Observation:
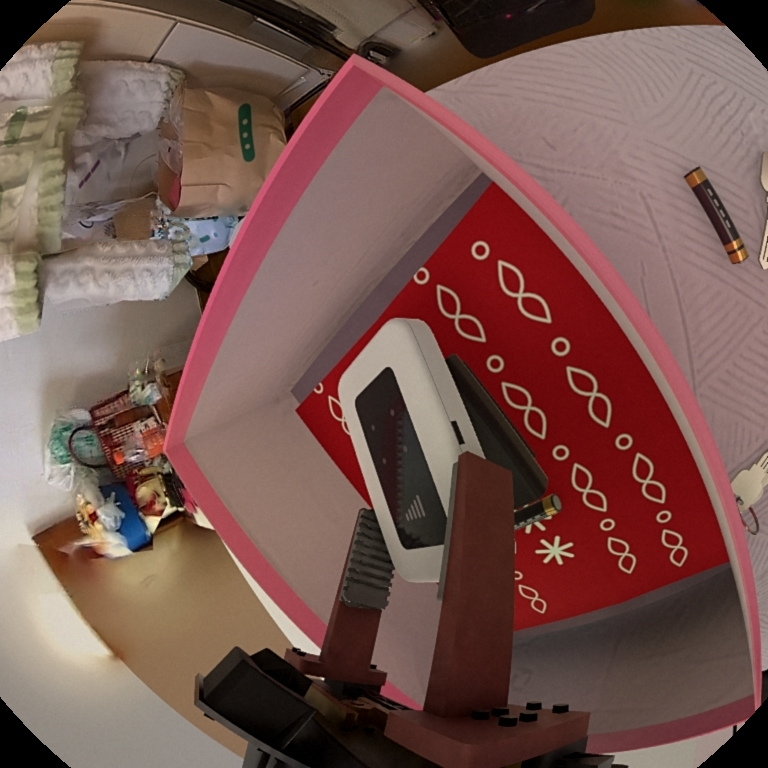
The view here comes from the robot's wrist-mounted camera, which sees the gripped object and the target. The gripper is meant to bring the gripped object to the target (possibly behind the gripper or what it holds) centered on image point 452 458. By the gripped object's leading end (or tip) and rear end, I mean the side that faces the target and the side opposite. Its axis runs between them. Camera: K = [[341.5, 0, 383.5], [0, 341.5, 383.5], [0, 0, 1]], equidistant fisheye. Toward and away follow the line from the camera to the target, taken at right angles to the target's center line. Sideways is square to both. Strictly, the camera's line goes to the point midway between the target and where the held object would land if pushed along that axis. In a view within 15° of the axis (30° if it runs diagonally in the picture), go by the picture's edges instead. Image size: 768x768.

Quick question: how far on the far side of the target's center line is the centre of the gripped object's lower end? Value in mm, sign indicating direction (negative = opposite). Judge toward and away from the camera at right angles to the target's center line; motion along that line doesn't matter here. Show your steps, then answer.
Leading end at (425, 455), target at (452, 458)
Gap along the axis ≈ 26.2 mm
Pushed straight on, it lands at (449, 428)
Its miss has a component of 22.3 px to the near side
Scale that way ≈ 1.79 px/mm
Offset = 22.3 / 1.79 = 12.5 mm
So: -12.5

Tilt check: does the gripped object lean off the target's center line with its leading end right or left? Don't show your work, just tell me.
Right

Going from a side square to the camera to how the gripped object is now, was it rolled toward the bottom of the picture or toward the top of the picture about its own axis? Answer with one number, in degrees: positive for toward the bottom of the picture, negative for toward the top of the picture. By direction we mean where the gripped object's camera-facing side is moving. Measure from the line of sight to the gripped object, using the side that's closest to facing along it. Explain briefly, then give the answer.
Across its leading end, its midline runs from (387, 350) to (466, 568)
Square to the camera, that would run from (395, 342) to (454, 568)
So it's rolled about 8° toward the top of the picture
So: -8

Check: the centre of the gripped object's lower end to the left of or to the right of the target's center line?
Left

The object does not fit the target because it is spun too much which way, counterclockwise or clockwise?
clockwise

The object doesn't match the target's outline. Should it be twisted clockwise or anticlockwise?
anticlockwise

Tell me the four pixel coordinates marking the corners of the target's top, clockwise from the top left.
(369, 419), (441, 361), (543, 498), (459, 533)

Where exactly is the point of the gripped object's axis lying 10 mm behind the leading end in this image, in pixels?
(406, 460)

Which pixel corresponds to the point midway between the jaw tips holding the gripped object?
(422, 498)

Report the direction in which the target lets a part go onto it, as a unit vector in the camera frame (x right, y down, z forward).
[0.50, -0.30, 0.81]

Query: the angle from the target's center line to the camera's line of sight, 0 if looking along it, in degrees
36

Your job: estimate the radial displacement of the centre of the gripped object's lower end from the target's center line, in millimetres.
15.9
